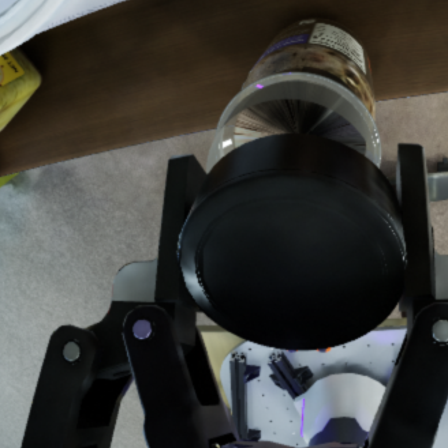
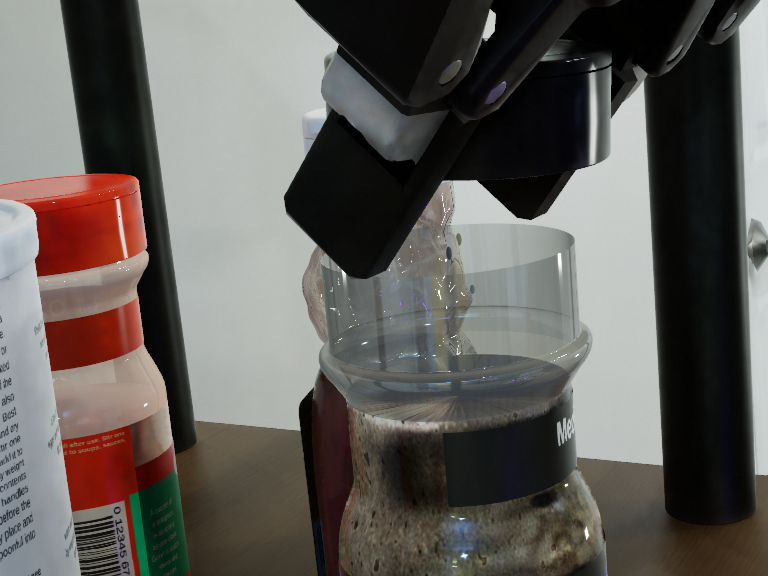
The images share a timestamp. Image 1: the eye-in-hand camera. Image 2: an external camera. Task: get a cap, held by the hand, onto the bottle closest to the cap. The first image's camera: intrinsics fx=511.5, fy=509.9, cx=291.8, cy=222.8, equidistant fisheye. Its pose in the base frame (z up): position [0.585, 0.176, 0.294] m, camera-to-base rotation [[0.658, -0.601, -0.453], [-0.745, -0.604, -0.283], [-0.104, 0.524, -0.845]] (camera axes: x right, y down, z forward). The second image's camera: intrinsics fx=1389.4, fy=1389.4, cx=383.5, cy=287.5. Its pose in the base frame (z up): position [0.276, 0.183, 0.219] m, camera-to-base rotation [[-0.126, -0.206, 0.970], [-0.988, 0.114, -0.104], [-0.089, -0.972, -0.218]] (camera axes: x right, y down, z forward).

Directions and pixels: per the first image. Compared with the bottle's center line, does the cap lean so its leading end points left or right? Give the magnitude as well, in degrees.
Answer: Left, 1.1 degrees
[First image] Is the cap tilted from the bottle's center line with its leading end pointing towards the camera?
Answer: Yes
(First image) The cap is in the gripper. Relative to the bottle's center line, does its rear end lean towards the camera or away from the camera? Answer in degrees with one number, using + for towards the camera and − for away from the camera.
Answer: -3.9
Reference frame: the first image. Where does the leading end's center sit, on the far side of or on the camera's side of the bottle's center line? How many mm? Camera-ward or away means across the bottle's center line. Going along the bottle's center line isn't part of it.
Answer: Far side, 3 mm
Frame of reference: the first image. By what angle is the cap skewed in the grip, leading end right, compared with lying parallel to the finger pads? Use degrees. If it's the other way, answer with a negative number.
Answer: 0.3
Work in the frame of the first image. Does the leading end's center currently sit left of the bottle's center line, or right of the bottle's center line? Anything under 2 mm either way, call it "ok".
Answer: Right
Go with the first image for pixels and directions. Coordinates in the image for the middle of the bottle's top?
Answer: [296, 155]
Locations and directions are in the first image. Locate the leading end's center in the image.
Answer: [297, 226]
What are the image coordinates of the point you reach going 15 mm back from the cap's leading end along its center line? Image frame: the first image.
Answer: [291, 265]
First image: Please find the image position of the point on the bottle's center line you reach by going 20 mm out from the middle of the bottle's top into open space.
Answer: [289, 185]
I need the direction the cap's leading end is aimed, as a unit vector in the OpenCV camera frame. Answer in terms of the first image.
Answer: [0.10, -0.58, 0.81]
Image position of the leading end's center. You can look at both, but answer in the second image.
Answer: [468, 154]
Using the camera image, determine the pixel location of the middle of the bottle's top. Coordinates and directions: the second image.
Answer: [453, 336]
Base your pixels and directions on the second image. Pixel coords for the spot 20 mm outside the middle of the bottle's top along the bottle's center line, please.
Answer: [445, 233]
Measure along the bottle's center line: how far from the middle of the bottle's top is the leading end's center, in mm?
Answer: 34 mm
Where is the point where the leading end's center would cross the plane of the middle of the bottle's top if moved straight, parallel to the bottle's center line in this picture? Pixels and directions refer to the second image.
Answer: [481, 334]
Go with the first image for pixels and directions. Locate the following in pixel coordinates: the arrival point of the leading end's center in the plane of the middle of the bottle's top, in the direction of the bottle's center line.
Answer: [308, 167]
